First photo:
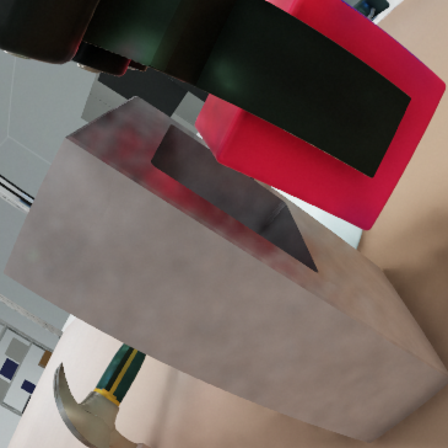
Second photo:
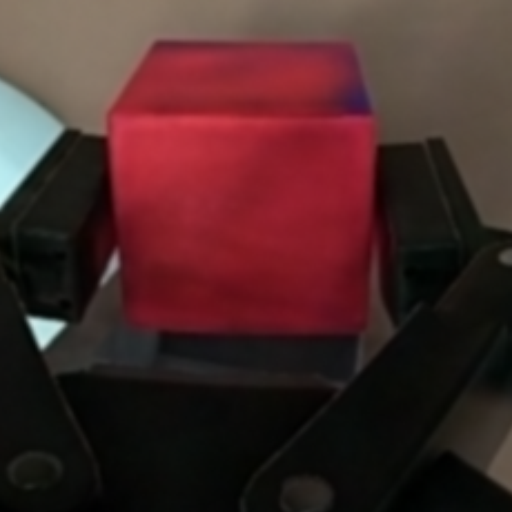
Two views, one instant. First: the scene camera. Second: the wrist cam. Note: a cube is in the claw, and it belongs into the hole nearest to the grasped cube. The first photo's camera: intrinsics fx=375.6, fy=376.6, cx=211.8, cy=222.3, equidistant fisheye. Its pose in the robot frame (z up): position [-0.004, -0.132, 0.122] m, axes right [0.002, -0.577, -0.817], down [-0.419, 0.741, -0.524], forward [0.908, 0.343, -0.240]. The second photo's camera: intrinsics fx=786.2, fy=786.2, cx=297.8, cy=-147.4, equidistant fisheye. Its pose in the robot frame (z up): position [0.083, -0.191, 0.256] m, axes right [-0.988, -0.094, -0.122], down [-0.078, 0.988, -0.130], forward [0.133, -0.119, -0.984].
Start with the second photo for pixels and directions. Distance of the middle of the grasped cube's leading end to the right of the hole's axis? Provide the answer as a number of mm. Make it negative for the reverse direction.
0.5

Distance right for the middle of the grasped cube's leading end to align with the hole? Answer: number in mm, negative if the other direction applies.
-0.5

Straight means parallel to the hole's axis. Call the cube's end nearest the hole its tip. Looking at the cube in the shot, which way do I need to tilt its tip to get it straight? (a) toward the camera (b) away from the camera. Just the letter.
a

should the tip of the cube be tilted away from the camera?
no

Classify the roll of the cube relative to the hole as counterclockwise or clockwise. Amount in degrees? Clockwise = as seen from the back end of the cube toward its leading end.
Counterclockwise, 6.9°

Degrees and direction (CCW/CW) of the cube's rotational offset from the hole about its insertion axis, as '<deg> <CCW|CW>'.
6.9 CCW

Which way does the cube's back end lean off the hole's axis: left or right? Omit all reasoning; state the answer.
Left

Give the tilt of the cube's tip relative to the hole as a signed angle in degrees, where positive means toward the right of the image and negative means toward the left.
+5.6°

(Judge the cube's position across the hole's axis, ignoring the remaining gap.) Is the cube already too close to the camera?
No

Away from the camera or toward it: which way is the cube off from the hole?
away
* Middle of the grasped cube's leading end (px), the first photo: [273, 173]
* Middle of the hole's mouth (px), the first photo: [235, 187]
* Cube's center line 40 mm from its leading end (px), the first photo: [332, 61]
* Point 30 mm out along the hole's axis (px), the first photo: [294, 110]
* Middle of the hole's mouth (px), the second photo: [244, 325]
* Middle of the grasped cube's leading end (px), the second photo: [251, 272]
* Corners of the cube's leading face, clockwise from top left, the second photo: [162, 218], [352, 220], [368, 336], [124, 330]
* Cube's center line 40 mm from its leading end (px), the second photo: [247, 114]
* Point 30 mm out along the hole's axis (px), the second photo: [255, 204]
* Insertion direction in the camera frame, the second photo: [-0.09, 0.99, -0.12]
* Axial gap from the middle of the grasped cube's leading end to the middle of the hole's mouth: 10.5 mm
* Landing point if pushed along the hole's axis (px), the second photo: [248, 311]
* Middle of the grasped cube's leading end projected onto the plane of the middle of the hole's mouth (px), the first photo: [253, 199]

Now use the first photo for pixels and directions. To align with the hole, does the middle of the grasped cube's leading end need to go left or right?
Left

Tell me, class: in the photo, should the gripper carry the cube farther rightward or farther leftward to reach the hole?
It should carry it farther leftward.

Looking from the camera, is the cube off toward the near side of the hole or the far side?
Far side

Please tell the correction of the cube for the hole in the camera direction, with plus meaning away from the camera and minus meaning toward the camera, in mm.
-2.5 mm
